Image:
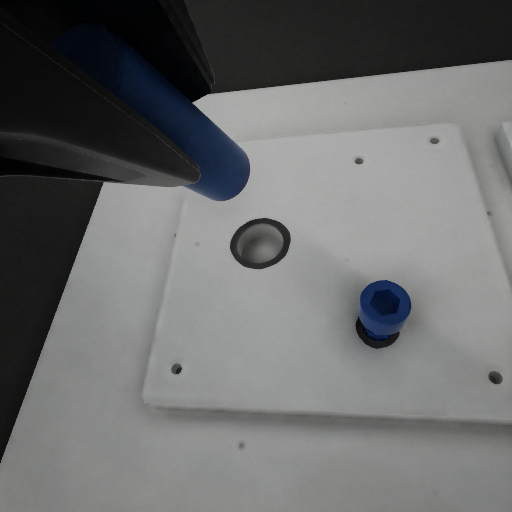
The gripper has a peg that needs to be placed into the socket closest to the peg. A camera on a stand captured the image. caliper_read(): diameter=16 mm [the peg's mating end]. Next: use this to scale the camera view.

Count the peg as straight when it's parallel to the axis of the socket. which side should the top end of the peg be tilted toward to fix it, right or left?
right

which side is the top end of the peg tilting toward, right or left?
left

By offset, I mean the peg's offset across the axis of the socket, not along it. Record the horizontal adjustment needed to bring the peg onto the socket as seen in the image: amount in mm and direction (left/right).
4 mm right

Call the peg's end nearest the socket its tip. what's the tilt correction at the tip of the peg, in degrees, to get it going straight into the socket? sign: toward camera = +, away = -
+22.4°

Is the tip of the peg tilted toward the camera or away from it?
away

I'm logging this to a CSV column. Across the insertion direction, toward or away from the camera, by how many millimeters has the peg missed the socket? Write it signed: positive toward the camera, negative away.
1

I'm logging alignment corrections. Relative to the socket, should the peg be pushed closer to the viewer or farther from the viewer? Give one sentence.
It should be pushed farther from the viewer.
